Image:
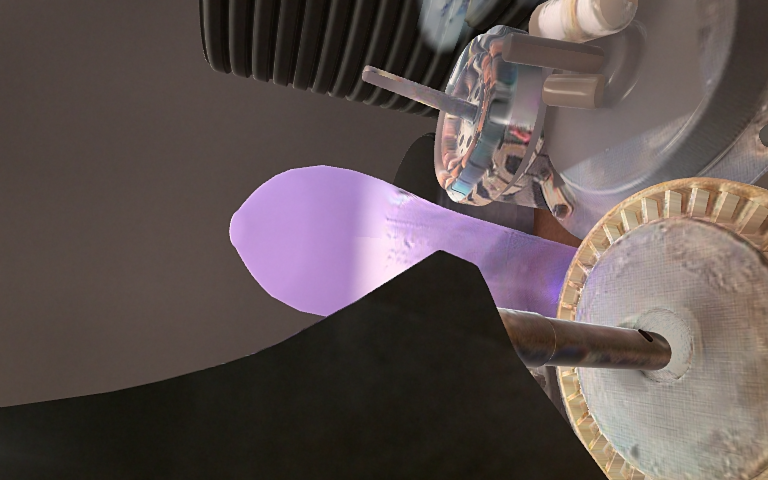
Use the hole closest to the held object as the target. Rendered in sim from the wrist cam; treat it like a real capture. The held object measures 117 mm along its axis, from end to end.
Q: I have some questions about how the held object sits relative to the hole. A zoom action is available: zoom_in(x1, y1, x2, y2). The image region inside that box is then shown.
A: zoom_in(540, 230, 760, 450)
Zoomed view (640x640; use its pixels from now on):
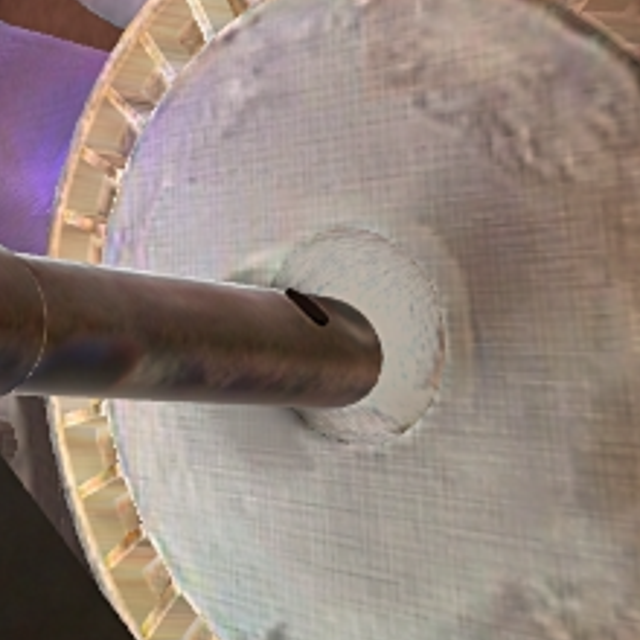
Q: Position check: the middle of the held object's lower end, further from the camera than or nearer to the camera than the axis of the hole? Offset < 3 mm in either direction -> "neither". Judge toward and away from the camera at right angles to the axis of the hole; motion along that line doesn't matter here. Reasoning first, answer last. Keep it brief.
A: Leading end at [324, 351], hole at [347, 334]
Gap along the axis ≈ 5.5 mm
Pushed straight in, it lands at [359, 355]
Its miss has a component of 11.1 px nearer to the camera
Scale that way ≈ 6.72 px/mm
Offset = 11.1 / 6.72 = 1.7 mm
So: neither
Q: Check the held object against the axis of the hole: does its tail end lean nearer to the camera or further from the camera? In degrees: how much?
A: nearer, 19°
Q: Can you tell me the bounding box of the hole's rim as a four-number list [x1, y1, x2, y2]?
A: [264, 227, 445, 444]
